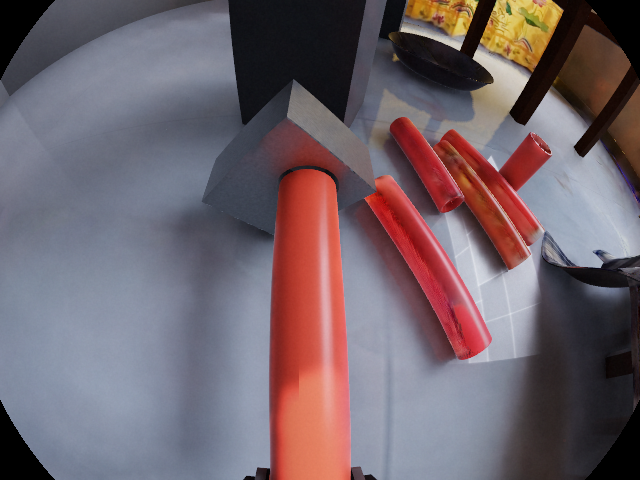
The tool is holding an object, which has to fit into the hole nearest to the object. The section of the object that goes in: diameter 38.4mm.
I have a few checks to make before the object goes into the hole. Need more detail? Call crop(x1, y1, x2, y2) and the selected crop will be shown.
crop(190, 90, 490, 390)
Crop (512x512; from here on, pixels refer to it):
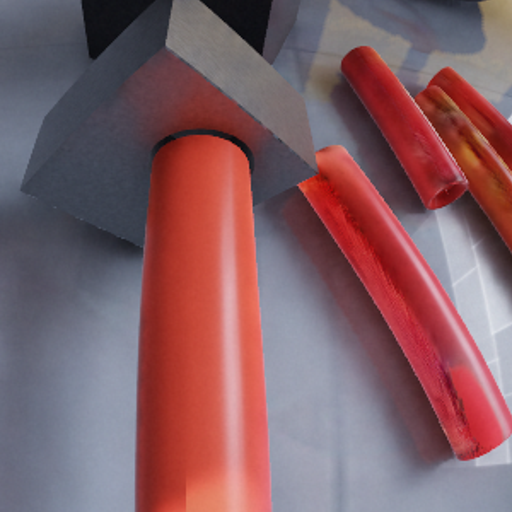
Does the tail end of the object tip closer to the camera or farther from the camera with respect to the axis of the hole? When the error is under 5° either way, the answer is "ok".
ok
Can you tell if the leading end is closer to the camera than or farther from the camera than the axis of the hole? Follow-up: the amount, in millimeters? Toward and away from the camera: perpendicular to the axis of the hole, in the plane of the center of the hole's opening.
2.8 mm closer
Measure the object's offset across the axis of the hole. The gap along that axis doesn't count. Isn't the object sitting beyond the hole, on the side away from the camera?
No
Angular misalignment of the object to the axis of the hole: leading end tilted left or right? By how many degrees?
0°
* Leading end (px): [200, 167]
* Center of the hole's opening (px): [201, 165]
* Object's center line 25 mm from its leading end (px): [199, 219]
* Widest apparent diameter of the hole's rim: 107 px
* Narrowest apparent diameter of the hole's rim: 68 px
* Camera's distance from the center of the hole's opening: 17.1 cm
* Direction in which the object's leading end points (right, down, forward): [-0.01, -0.87, 0.49]
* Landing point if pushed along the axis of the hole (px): [200, 161]
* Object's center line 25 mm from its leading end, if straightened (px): [199, 220]
